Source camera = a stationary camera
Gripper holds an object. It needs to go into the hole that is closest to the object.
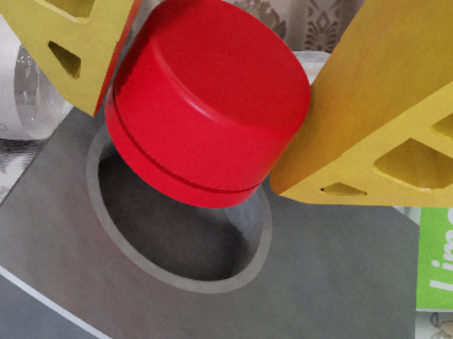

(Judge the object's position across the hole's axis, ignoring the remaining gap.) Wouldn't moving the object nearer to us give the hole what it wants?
Yes

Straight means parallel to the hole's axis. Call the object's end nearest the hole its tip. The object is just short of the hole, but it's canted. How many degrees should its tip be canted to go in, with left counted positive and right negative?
+3.5°

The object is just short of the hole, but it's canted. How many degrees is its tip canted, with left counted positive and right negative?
-3.5°

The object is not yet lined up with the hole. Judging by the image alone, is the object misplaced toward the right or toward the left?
Toward the left

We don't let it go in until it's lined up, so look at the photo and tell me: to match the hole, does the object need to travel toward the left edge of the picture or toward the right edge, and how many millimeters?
Toward the right edge, 6 mm
